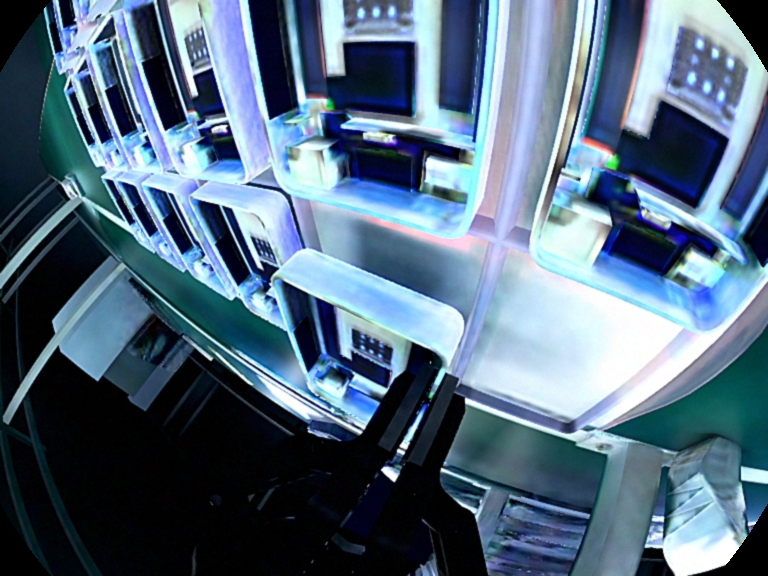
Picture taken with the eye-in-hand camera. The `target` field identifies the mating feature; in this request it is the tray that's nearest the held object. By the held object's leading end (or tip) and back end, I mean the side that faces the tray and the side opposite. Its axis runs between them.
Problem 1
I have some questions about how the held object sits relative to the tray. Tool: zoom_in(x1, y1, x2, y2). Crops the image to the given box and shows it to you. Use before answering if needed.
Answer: zoom_in(190, 110, 560, 480)
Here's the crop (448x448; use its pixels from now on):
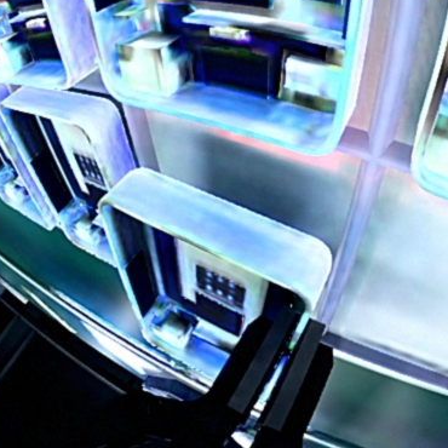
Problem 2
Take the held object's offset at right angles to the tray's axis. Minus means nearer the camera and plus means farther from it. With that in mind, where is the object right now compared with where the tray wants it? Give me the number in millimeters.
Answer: +5 mm
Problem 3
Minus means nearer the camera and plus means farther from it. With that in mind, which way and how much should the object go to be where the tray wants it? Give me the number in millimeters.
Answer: -5 mm
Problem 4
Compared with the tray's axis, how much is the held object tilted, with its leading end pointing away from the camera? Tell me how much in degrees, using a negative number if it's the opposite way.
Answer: 4
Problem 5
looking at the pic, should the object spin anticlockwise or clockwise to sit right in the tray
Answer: anticlockwise
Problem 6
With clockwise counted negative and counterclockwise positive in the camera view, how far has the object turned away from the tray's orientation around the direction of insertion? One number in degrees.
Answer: -5°
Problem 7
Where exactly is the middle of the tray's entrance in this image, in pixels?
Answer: [238, 244]
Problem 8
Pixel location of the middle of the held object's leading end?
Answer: [222, 292]
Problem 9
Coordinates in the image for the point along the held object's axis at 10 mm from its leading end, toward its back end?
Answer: [209, 312]
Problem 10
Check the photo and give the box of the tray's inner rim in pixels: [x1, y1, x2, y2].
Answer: [124, 97, 367, 339]
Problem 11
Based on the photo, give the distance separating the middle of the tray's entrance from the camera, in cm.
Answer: 14.9 cm
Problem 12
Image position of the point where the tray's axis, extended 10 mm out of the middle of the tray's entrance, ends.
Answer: [226, 262]
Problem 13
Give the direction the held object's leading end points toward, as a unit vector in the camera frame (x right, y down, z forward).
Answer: [0.46, -0.64, 0.61]
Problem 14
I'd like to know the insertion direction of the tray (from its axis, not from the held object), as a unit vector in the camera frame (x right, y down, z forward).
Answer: [0.47, -0.68, 0.56]
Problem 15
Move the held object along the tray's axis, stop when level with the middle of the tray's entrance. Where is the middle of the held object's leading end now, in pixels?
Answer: [244, 256]
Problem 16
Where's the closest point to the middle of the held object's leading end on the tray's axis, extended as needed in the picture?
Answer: [214, 281]
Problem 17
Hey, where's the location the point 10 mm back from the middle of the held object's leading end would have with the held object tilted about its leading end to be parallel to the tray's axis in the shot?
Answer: [209, 313]
